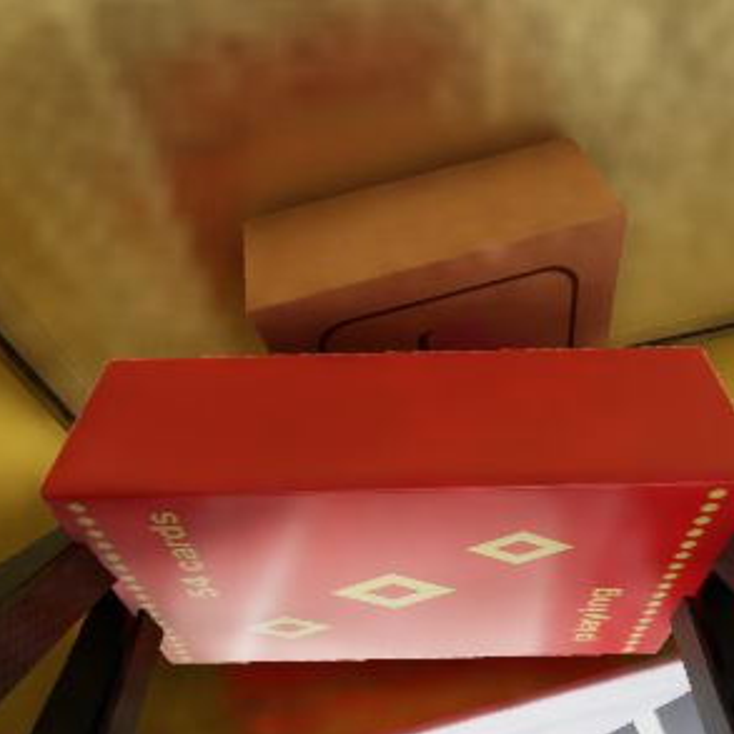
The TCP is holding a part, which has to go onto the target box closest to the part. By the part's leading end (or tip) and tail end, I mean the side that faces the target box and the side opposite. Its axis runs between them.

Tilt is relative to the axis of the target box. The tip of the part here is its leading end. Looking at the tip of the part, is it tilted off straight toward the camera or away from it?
Away

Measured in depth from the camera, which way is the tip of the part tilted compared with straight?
Away from the camera

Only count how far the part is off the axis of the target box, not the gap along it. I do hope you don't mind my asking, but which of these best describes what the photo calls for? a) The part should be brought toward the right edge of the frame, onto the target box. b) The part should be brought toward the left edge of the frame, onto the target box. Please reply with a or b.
a

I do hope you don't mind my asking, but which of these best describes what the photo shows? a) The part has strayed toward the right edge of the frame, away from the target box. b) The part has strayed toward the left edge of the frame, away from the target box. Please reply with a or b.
b

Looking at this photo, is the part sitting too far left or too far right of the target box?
It's sitting too far left.

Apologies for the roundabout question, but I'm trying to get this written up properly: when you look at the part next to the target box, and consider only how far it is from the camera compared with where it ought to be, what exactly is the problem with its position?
It's too far from the camera

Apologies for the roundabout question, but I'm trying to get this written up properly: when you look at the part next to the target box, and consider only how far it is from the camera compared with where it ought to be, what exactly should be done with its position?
Move it closer to the camera

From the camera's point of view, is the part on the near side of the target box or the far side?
The far side.

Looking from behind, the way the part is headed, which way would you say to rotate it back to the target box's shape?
Counterclockwise.

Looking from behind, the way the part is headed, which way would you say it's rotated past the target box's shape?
Clockwise.

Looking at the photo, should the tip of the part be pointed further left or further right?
It should be pointed further left.

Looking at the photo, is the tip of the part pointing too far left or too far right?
It's pointing too far right.

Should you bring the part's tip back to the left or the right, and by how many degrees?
The left, 10.6°
